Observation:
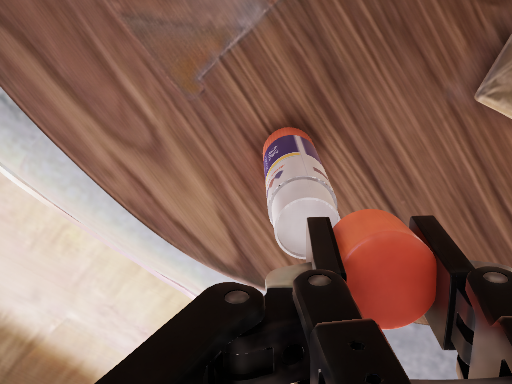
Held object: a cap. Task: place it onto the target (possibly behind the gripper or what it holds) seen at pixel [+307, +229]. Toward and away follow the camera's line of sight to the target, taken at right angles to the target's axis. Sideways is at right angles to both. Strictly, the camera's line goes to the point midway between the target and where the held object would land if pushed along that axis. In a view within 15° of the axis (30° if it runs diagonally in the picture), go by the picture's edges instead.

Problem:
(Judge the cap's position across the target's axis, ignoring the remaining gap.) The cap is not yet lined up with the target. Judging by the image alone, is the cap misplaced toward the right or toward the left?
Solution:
Toward the right
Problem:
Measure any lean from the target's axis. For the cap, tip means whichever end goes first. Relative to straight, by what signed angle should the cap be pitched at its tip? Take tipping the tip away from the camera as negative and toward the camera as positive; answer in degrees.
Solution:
+8.5°
